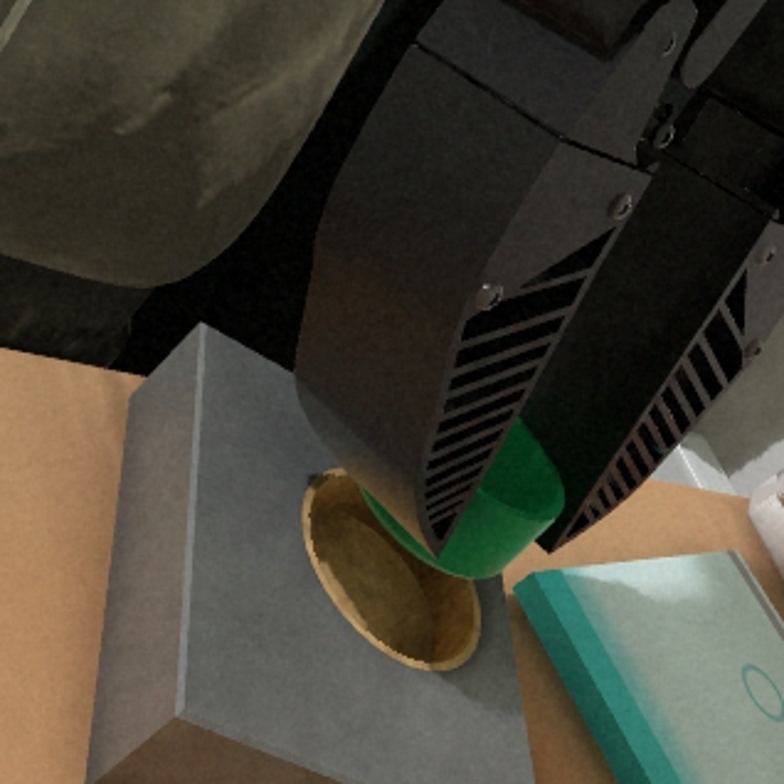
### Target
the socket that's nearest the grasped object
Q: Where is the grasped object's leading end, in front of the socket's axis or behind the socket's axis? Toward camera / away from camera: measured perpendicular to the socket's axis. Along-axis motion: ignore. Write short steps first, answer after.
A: Leading end at (426, 505), socket at (394, 565)
Gap along the axis ≈ 4.7 mm
Pushed straight in, it lands at (406, 522)
Its miss has a component of 36.2 px away from the viewer
Scale that way ≈ 3.58 px/mm
Offset = 36.2 / 3.58 = 10.1 mm
=> behind
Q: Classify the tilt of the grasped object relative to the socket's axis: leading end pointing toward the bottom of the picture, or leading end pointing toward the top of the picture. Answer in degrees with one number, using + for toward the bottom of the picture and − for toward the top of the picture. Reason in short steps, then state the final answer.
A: Leading end at (426, 505)
10 mm back along its center line: (466, 464)
If it were straight, that would be at (469, 469)
The difference has a component of 6.7 px toward the top of the picture
At about 6.62 px/mm, that's 6.7 / 6.62 = 1.0 mm
Its rear end leans asin(1.0 / 10) = 6° that way, so its leading end points toward the bottom of the picture
=> 6
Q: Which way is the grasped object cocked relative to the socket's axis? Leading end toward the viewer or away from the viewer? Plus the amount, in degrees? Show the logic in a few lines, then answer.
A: Leading end at (426, 505)
10 mm back along its center line: (466, 464)
If it were straight, that would be at (469, 469)
The difference has a component of 1.6 px away from the viewer
At about 3.19 px/mm, that's 1.6 / 3.19 = 0.5 mm
Its rear end leans asin(0.5 / 10) = 3° that way, so its leading end points toward the viewer
=> 3° toward
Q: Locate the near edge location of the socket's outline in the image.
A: (344, 607)
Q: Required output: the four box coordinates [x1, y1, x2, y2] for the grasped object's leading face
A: [348, 432, 502, 584]
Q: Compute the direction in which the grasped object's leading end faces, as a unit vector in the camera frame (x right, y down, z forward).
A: [-0.60, 0.68, 0.42]
